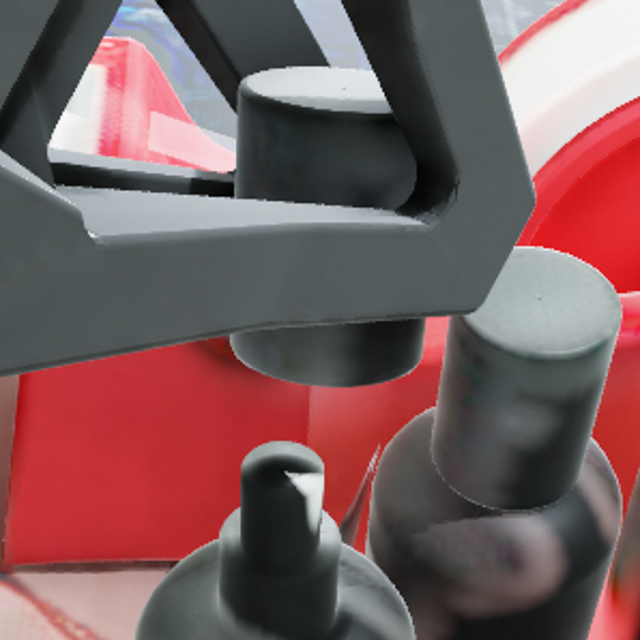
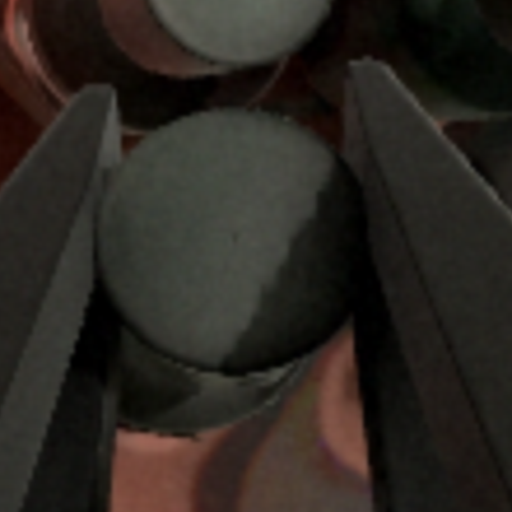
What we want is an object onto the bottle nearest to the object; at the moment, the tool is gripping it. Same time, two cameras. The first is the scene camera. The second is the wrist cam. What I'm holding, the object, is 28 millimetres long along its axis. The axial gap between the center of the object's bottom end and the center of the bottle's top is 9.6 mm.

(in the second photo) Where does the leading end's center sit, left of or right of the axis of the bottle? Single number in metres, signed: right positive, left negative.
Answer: -0.005
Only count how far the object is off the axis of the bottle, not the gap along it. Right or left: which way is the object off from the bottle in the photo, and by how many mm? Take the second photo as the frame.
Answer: Left, 5 mm
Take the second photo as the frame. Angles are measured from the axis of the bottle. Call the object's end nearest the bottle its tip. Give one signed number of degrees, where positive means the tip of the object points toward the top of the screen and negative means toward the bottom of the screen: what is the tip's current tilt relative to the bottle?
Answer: -12.4
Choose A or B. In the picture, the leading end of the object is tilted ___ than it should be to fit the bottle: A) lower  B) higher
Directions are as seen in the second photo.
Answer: A
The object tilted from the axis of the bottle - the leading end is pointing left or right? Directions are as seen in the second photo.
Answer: right
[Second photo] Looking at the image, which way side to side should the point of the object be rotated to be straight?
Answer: Left
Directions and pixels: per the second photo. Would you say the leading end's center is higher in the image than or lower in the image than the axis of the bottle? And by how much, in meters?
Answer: 0.009 m higher
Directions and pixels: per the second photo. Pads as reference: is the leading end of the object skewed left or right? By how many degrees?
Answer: 0.6° left
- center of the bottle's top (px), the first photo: (282, 470)
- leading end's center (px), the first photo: (326, 349)
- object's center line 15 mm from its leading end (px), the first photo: (335, 216)
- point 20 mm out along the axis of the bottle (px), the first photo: (287, 332)
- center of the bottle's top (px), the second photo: (255, 346)
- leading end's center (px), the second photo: (234, 274)
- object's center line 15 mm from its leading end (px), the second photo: (234, 258)
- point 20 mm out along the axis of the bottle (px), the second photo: (317, 381)
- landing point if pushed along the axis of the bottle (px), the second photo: (210, 264)
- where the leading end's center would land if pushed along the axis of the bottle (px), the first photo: (322, 412)
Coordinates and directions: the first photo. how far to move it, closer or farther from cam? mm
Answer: closer, 9 mm
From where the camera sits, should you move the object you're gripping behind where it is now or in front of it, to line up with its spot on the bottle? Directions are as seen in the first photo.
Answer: In front
